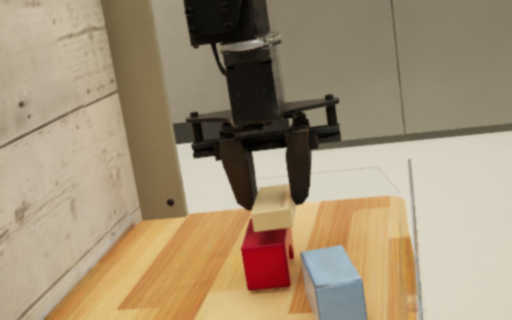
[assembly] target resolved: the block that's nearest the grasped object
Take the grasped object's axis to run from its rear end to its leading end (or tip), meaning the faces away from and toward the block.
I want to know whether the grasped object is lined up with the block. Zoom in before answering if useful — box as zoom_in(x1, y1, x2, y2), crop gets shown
zoom_in(210, 160, 350, 300)
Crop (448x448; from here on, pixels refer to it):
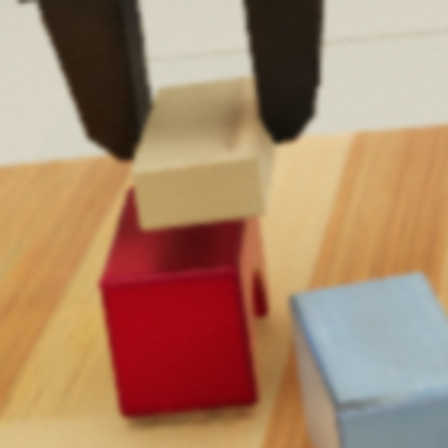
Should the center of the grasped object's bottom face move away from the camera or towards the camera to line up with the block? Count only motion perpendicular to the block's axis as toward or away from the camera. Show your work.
Leading end at (214,177), block at (179,222)
Gap along the axis ≈ 10.6 mm
Pushed straight on, it lands at (220,224)
Its miss has a component of 8.3 px towards the camera
Scale that way ≈ 1.55 px/mm
Offset = 8.3 / 1.55 = 5.4 mm
Final answer: Away
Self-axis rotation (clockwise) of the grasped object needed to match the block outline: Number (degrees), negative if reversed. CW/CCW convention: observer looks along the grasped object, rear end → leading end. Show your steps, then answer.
Across its leading end, its midline runs from (154,184) to (273,169)
Matched to the block, that would run from (154,184) to (273,169)
So it's rolled about 0°
Final answer: 0
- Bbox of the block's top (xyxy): [96, 170, 254, 281]
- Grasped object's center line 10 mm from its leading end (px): (206,132)
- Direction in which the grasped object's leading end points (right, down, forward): [0.16, 0.96, 0.23]
